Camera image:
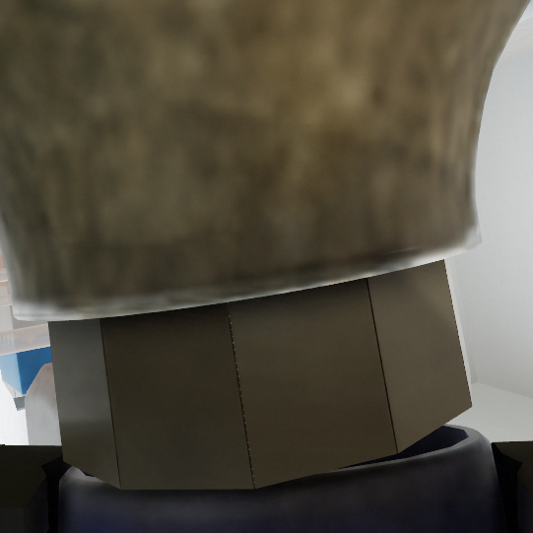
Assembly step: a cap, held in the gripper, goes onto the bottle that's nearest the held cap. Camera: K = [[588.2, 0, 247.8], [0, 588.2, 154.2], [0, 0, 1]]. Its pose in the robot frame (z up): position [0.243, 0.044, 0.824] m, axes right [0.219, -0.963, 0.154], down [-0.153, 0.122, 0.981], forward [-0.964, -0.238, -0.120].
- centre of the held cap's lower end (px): [273, 445]
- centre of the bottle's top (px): [269, 398]
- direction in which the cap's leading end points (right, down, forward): [-0.08, -0.93, 0.35]
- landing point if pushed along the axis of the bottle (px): [263, 382]
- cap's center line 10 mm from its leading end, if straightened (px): [284, 520]
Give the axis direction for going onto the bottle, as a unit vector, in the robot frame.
[0.00, 0.00, -1.00]
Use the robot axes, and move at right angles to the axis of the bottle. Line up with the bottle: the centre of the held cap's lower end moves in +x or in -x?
+x
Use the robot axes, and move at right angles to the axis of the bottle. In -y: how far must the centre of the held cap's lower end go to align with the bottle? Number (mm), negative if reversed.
-1.3
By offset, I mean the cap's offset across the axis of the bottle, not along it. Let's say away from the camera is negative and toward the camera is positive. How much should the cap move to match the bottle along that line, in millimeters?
+8.0 mm
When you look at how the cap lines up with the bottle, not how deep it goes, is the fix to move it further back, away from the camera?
No
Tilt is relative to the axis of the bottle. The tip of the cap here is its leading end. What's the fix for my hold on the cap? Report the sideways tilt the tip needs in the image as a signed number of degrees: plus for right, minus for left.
-4°
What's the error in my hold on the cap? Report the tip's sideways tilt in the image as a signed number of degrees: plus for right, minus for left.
4°
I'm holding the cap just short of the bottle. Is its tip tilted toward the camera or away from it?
Away from the camera.
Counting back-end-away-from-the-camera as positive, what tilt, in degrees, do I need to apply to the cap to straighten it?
13 degrees
